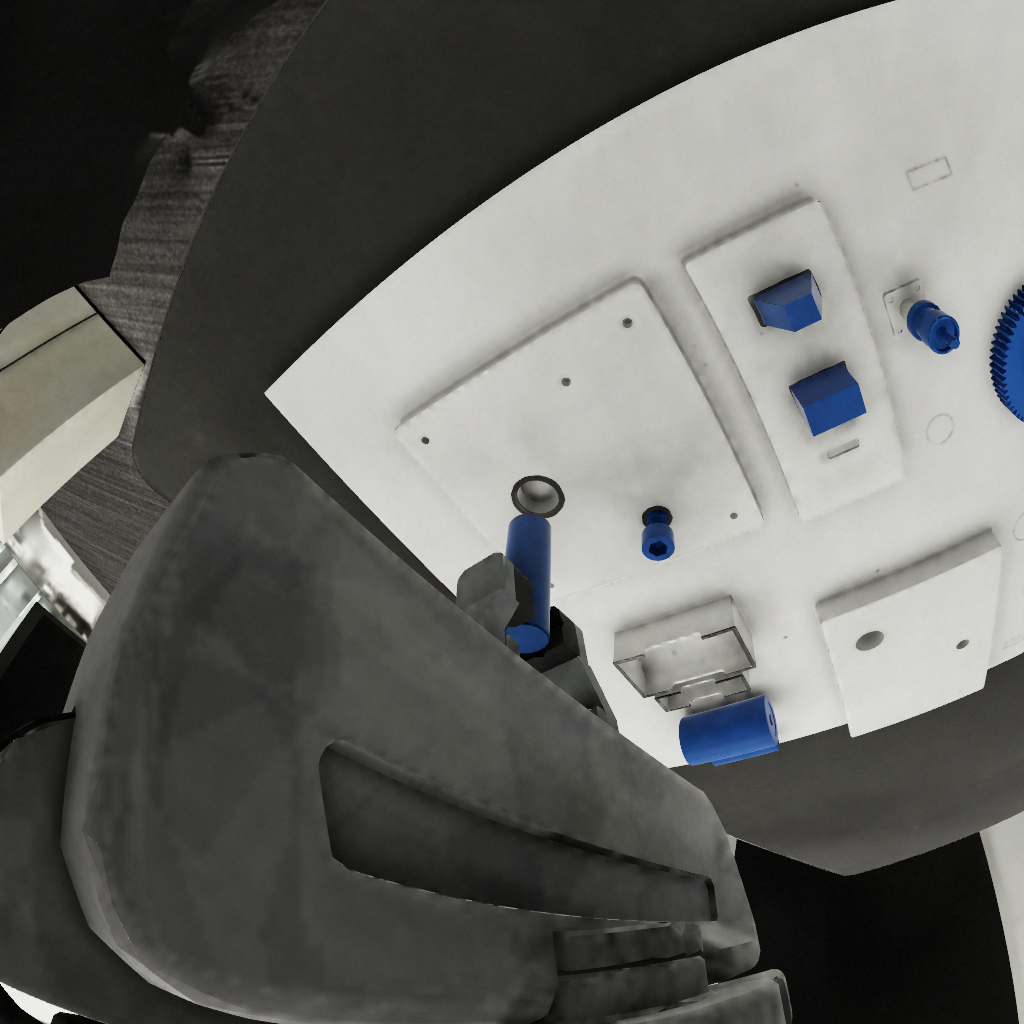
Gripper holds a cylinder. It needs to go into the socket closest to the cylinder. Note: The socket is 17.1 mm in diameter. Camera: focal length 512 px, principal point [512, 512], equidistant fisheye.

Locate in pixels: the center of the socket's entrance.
[537, 498]
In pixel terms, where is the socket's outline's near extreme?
[541, 481]
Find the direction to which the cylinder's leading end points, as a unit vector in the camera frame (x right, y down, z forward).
[0.06, -0.64, 0.77]
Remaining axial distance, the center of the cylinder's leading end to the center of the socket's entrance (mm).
21.5 mm
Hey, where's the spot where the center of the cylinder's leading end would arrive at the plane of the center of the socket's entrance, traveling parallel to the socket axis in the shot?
[538, 494]
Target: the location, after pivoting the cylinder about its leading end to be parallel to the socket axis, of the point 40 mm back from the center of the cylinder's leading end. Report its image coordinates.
[509, 610]
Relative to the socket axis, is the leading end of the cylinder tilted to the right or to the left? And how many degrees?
left, 7 degrees
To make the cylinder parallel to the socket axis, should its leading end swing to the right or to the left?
right
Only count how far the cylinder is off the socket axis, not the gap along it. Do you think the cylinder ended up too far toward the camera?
Yes
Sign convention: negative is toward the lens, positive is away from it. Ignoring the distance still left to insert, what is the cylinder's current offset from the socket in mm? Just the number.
-1.8
